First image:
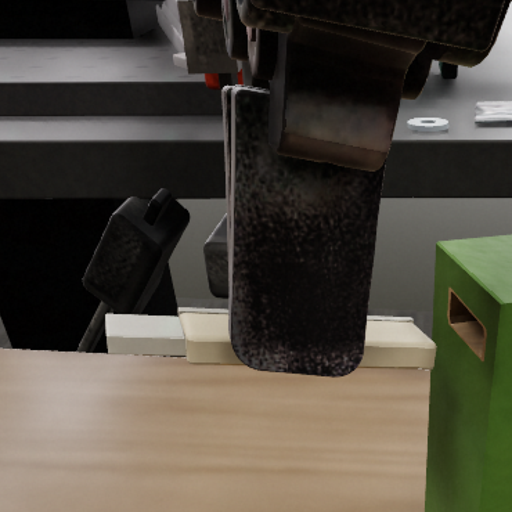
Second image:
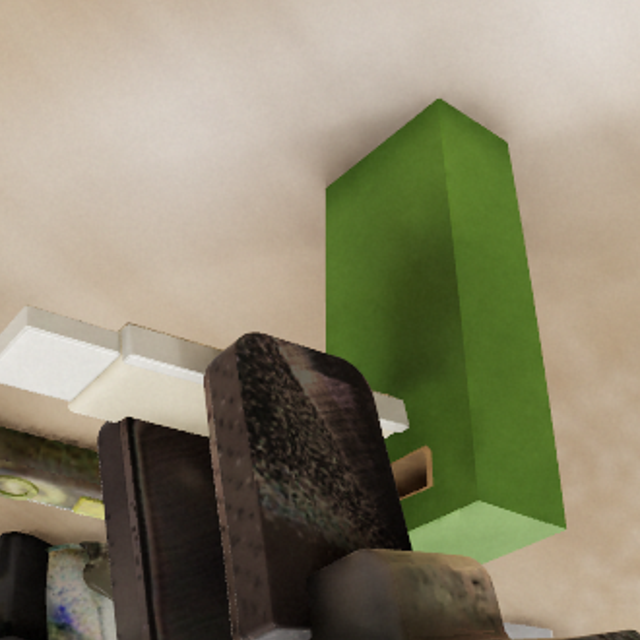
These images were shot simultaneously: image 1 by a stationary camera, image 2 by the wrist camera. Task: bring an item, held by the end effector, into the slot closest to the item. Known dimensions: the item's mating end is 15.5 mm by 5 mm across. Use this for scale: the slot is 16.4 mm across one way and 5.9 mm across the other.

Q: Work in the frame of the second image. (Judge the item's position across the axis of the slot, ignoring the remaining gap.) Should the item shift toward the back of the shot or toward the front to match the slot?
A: Toward the back
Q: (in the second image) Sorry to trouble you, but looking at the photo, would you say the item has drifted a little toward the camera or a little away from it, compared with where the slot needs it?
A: toward
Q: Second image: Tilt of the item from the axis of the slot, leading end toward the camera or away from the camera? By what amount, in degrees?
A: away, 5 degrees
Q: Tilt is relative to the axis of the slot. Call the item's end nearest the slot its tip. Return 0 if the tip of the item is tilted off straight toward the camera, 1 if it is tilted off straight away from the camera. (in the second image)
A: 1
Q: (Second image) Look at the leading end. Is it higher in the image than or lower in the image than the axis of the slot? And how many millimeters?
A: higher, 5.9 mm
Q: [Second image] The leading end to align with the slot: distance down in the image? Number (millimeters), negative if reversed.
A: 5.9
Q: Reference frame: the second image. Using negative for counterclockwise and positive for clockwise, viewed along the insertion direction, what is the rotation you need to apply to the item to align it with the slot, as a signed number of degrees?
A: +6°
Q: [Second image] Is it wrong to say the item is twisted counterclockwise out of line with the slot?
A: No
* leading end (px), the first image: (423, 342)
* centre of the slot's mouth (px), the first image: (466, 323)
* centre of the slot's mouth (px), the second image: (386, 486)
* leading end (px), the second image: (369, 436)
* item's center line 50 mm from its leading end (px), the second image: (46, 355)
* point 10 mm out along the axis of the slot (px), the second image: (333, 467)
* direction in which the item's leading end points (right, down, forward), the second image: [0.76, 0.34, 0.56]
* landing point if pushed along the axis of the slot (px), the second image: (404, 449)
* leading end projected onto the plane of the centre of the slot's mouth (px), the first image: (456, 338)
